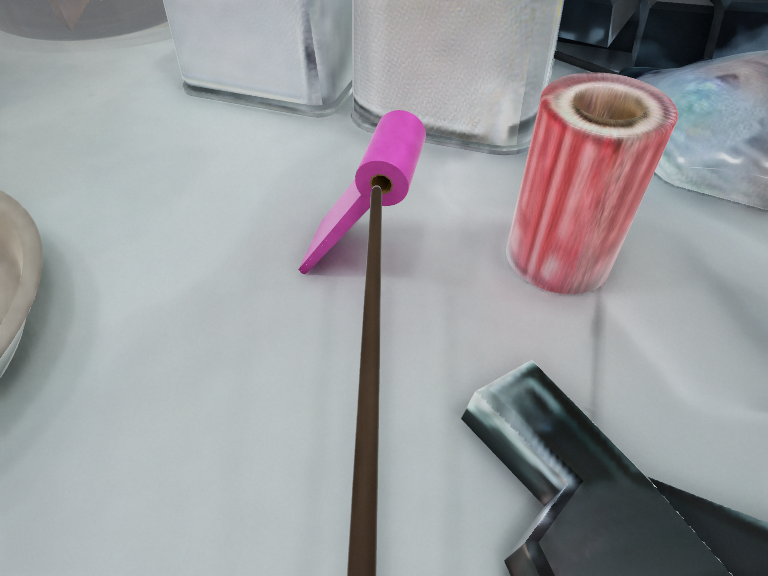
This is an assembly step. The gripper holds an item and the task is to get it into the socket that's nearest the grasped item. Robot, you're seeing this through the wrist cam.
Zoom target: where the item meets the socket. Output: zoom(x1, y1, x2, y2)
zoom(330, 140, 450, 260)
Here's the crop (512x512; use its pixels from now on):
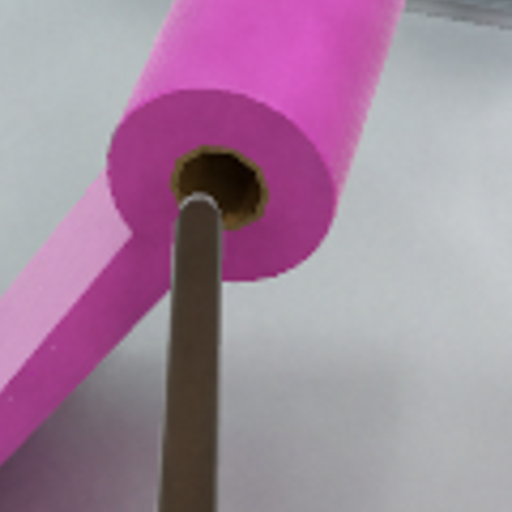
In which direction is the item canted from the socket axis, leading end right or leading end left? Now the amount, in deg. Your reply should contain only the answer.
Left, 13 degrees
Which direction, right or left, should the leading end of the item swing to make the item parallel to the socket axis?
Right
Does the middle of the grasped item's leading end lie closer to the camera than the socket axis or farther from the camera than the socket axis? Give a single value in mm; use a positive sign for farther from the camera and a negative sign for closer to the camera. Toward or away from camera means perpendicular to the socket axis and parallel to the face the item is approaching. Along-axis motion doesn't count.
-3.7
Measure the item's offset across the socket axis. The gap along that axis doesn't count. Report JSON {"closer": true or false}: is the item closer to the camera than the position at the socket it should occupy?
{"closer": true}
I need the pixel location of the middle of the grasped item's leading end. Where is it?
(199,207)
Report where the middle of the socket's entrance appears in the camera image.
(219,188)
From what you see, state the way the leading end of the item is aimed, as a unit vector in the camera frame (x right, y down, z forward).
[0.02, -0.80, 0.60]
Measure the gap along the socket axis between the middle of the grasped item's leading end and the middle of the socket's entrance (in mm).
8.2 mm
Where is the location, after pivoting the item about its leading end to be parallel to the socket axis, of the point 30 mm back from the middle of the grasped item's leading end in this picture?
(109,433)
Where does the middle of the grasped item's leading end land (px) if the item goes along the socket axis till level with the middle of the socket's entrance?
(220,153)
